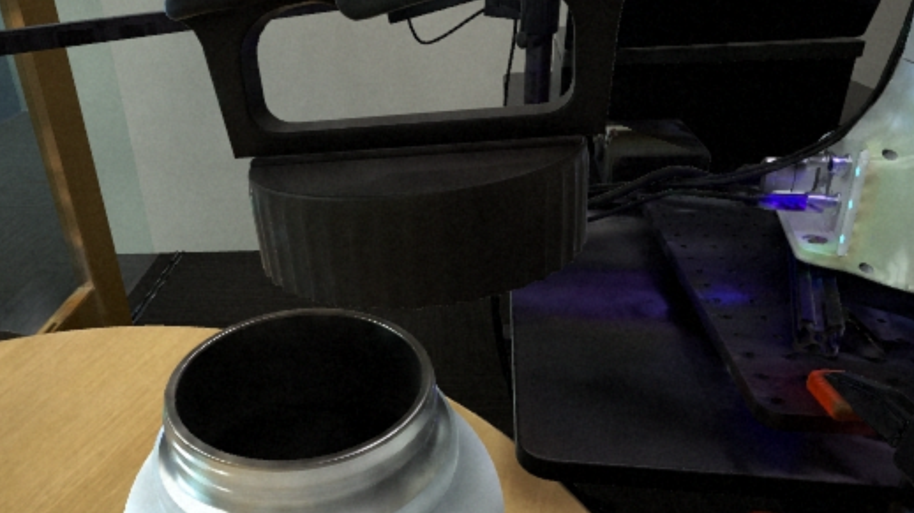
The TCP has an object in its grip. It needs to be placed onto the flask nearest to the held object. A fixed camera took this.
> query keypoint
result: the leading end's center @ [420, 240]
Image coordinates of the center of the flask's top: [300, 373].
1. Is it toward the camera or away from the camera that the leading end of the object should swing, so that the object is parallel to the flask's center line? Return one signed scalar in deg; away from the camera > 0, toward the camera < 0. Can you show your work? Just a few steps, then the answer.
If it were straight, the object would be seen about 66° from end-on
It's seen about 70° from end-on
Its top leans 70 - 66 = 4° away from the camera, so its leading end points toward the camera
Answer: 4

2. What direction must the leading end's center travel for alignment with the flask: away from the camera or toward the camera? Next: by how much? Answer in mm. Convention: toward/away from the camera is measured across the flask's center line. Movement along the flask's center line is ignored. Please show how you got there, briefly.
Leading end at [420, 240], flask at [300, 373]
Gap along the axis ≈ 23.8 mm
Pushed straight on, it lands at [421, 333]
Its miss has a component of 31.6 px away from the camera
Scale that way ≈ 2.48 px/mm
Offset = 31.6 / 2.48 = 12.7 mm
Answer: toward, 12.7 mm

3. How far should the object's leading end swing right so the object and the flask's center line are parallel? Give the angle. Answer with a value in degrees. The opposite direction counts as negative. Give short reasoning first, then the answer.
Leading end at [420, 240]
30 mm back along its center line: [407, 99]
If it were straight, that would be at [417, 101]
The difference has a component of 9.5 px left
At about 5.06 px/mm, that's 9.5 / 5.06 = 1.9 mm
Its top leans asin(1.9 / 30) = 4° that way, so its leading end points right
Answer: -4
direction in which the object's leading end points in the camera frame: [0.12, 0.91, 0.39]
